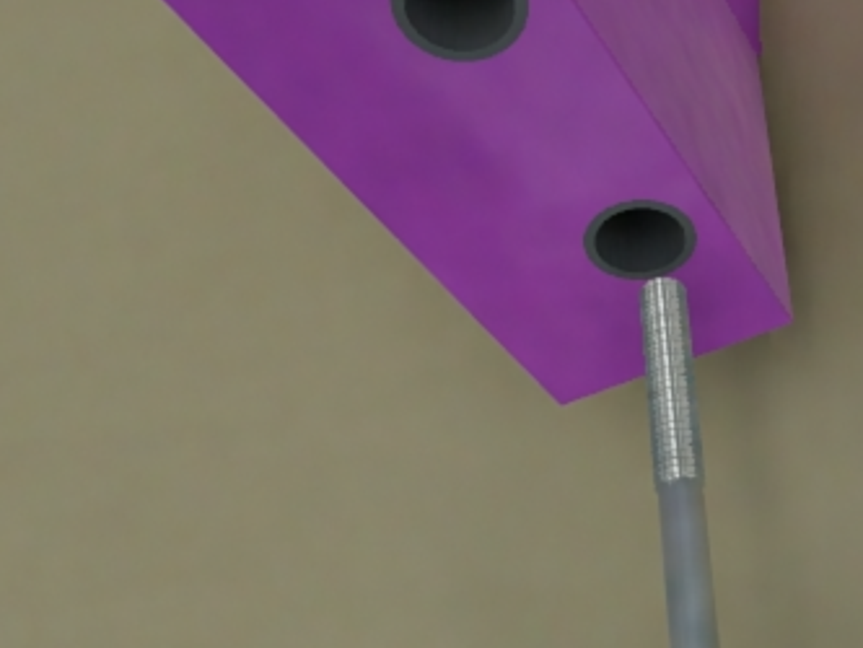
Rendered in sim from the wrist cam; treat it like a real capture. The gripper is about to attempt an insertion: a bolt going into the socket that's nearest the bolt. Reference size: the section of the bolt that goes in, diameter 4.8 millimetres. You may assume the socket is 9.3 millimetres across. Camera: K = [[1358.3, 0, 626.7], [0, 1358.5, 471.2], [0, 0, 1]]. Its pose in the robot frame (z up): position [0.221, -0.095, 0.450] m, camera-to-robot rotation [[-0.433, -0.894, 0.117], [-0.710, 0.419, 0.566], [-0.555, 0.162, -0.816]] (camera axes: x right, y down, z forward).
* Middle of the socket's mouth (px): (640, 241)
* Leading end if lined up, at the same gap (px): (641, 269)
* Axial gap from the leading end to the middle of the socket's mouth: 3.9 mm
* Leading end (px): (662, 288)
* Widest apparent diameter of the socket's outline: 92 px
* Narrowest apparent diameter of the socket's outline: 65 px
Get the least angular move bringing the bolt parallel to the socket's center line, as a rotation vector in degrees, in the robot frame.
[0, 1, 0]
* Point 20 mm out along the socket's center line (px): (649, 397)
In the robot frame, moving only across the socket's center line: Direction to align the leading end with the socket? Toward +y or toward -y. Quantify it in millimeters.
-y, 0.6 mm
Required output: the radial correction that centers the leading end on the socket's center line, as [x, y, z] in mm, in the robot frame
[2.0, -0.6, 2.9]
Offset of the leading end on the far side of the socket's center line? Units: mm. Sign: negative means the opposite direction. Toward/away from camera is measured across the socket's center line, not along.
3.0
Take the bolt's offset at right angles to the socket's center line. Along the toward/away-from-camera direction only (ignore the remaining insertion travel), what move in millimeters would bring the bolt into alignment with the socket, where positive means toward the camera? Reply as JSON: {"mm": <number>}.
{"mm": 3.0}
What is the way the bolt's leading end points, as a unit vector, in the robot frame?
[0.83, 0.00, -0.56]
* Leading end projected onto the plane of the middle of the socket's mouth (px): (660, 260)
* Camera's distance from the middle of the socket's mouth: 14.0 cm
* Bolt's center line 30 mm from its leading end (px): (685, 542)
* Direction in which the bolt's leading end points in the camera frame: [-0.05, -0.83, 0.55]
